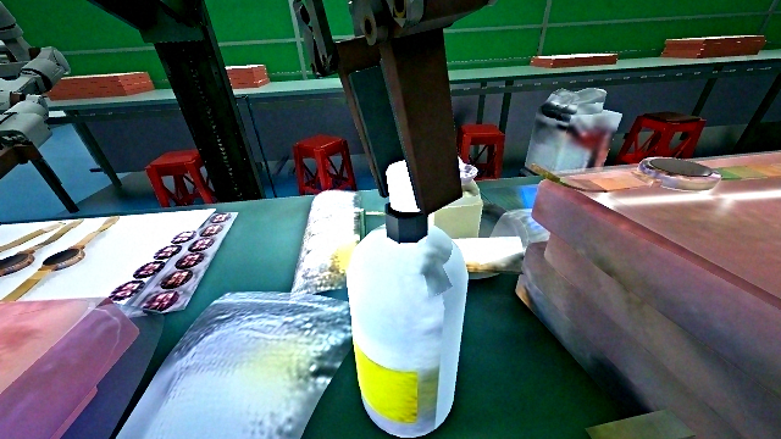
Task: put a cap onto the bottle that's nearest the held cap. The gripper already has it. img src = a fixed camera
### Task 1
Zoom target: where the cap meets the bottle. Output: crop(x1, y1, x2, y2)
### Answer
crop(370, 120, 500, 250)
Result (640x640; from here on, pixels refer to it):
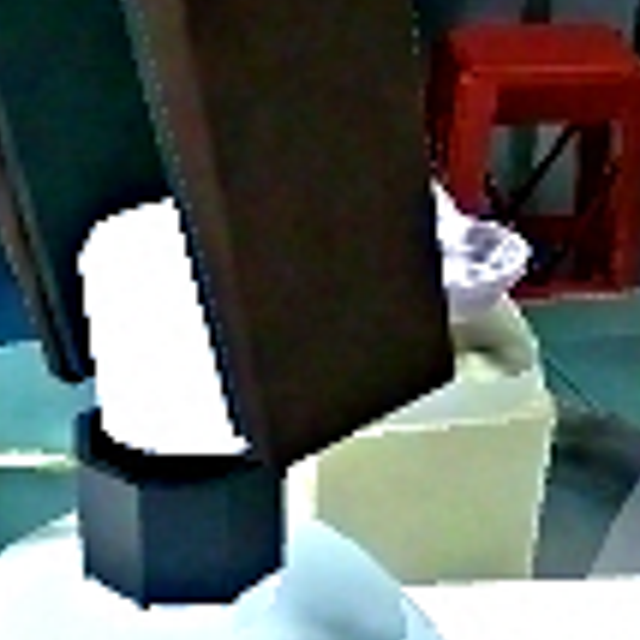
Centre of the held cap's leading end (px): (241, 401)
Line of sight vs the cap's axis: 72 degrees
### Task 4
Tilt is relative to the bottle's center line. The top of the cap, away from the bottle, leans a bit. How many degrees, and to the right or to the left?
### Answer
7° to the left
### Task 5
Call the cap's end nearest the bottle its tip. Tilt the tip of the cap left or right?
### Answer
Left
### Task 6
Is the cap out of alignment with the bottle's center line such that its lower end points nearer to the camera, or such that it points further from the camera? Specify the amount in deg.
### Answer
10 degrees nearer
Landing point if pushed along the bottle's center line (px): (241, 450)
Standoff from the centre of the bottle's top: 6 mm
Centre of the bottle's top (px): (179, 432)
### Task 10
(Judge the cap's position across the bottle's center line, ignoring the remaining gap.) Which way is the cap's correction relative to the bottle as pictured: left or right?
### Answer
Left
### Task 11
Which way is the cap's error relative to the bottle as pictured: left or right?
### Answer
Right
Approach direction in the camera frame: [0.05, 0.85, 0.53]
